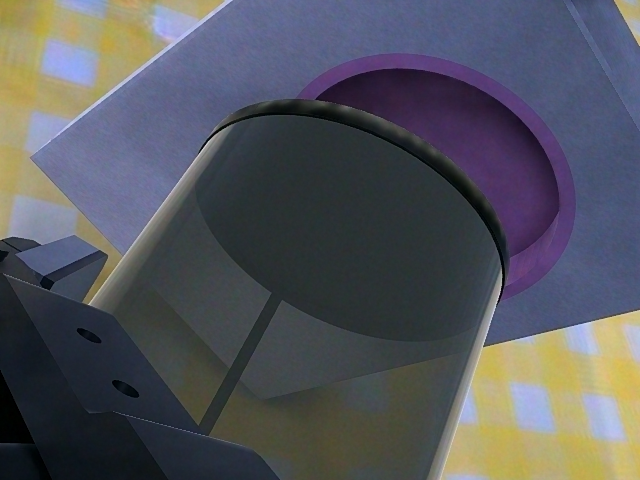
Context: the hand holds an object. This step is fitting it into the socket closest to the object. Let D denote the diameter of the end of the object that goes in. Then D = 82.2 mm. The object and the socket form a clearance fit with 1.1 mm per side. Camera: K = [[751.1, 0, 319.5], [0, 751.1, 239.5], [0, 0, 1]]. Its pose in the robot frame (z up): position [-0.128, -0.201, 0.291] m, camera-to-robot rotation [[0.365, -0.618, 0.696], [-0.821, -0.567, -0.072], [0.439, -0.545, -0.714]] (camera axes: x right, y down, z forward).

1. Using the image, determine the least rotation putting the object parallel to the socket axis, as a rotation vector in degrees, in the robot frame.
[0, 10, -3]

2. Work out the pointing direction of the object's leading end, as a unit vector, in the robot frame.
[0.98, 0.05, 0.17]
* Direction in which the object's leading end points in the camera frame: [0.39, -0.73, 0.56]
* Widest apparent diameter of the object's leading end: 331 px
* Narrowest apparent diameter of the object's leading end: 194 px
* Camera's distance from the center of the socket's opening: 23.1 cm
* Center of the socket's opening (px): (415, 195)
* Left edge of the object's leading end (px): (202, 157)

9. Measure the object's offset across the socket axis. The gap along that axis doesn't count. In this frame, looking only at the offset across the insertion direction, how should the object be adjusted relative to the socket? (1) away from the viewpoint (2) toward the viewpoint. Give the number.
1

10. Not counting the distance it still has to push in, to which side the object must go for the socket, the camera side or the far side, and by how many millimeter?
To the far side, 15.0 mm.

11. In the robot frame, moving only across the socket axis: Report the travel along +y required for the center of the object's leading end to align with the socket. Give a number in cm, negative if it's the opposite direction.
-1.51

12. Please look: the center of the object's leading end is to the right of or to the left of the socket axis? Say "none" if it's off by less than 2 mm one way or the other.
Left

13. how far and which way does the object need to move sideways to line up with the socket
12.5 mm right
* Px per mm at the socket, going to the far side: 2.6

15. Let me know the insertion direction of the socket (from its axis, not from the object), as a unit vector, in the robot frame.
[1.00, 0.00, 0.00]

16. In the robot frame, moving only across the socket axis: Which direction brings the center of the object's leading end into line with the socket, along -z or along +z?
-z
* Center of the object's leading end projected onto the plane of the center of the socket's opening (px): (396, 140)

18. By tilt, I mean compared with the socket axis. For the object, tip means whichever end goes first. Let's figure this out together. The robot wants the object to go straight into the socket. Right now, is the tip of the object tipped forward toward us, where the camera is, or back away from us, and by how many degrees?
Forward toward us, 10.5 degrees.

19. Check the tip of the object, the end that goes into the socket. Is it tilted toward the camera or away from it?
Toward the camera
